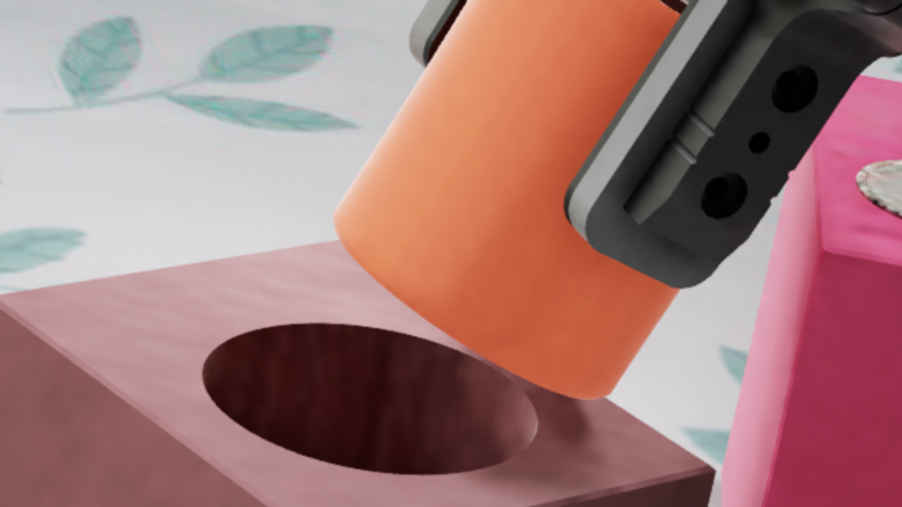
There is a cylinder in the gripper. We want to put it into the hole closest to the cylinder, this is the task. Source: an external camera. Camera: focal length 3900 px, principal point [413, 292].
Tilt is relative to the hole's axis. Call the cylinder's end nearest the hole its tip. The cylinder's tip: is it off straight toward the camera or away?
Toward, by 11°.
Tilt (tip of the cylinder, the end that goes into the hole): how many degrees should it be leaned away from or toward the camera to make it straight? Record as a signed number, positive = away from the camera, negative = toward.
11°
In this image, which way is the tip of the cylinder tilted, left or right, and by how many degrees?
Left, 22 degrees
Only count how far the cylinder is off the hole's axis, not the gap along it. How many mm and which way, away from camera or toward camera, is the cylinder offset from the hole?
5.0 mm away from the camera.
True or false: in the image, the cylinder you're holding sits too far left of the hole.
False
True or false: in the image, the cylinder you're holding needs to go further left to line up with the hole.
True
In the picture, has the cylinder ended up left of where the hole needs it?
No
